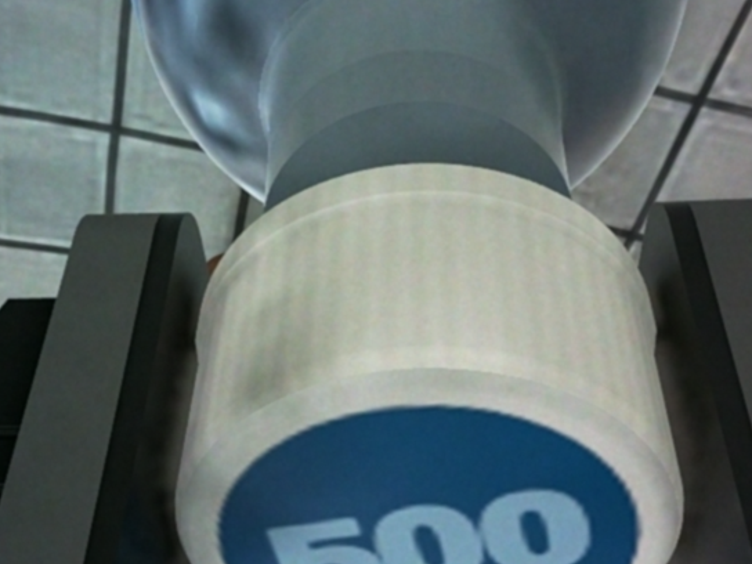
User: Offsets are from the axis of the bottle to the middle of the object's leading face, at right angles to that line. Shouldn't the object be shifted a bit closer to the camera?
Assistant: No
